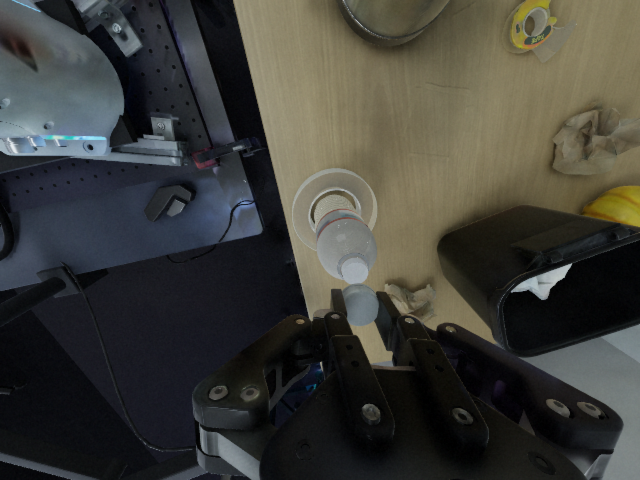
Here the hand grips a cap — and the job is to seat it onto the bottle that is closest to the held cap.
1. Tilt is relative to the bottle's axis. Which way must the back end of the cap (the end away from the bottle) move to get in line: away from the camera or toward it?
Away from the camera
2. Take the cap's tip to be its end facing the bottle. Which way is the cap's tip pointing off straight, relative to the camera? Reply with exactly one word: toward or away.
away
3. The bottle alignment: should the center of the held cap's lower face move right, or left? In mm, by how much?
Right, 5 mm
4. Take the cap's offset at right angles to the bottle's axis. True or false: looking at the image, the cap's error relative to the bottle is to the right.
False
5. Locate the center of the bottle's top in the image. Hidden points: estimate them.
[355, 273]
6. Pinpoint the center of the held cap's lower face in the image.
[357, 301]
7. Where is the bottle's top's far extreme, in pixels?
[358, 284]
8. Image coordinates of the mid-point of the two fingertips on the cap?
[357, 302]
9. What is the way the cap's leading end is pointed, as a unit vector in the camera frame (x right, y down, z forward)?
[0.01, -0.22, 0.97]
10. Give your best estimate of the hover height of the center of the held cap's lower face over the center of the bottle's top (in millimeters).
34 mm
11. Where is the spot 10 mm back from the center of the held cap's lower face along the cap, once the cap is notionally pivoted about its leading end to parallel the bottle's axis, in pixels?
[360, 310]
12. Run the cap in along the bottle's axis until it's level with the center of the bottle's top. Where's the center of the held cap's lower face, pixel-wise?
[349, 276]
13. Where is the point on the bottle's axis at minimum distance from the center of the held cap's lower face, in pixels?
[364, 298]
